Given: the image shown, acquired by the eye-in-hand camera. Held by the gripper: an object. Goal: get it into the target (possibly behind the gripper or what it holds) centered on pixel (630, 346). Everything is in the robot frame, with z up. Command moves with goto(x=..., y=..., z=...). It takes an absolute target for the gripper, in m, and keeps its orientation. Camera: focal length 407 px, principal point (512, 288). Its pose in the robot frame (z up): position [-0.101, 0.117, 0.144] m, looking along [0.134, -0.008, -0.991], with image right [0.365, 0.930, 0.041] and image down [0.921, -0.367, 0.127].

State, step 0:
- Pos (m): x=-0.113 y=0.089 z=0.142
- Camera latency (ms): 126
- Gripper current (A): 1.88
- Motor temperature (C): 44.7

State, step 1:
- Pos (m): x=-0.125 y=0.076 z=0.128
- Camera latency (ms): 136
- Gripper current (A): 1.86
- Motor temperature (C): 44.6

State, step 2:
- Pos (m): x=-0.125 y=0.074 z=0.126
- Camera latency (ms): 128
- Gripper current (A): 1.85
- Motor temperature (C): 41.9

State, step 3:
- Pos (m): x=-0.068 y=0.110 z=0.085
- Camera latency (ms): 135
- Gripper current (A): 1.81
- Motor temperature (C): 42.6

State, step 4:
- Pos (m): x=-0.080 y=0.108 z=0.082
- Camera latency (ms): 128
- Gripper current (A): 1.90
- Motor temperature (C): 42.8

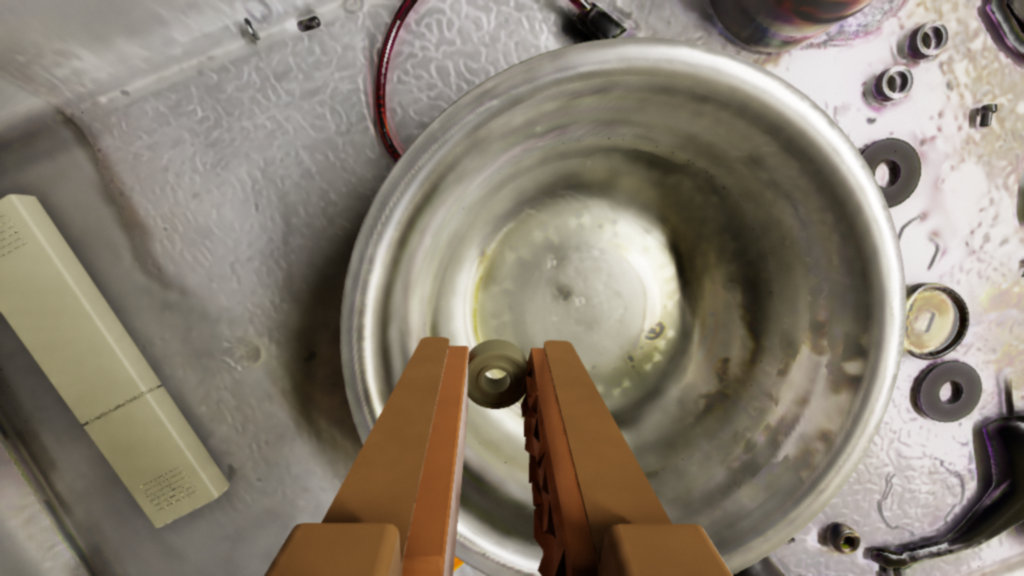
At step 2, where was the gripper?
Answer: x=-0.125 y=0.074 z=0.126
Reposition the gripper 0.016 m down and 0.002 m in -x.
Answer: goto(x=-0.082, y=0.108, z=0.066)
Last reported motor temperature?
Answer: 42.8 C
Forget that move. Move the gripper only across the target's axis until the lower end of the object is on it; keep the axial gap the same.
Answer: goto(x=-0.062, y=0.136, z=0.082)
